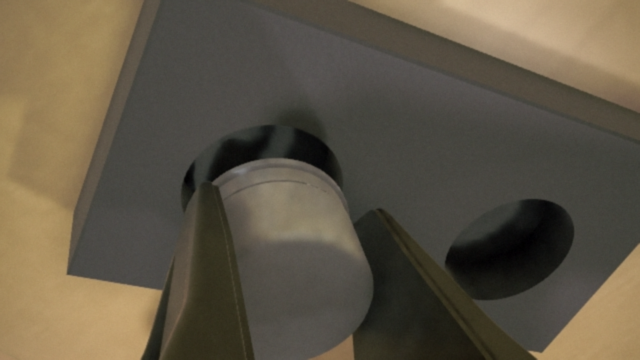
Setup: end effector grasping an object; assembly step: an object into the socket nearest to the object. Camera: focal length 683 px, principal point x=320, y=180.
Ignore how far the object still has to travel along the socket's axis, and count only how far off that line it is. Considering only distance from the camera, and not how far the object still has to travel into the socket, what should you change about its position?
Move it closer to the camera
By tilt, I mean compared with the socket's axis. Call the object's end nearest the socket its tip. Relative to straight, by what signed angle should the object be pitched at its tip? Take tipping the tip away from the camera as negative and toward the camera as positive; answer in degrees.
+4°
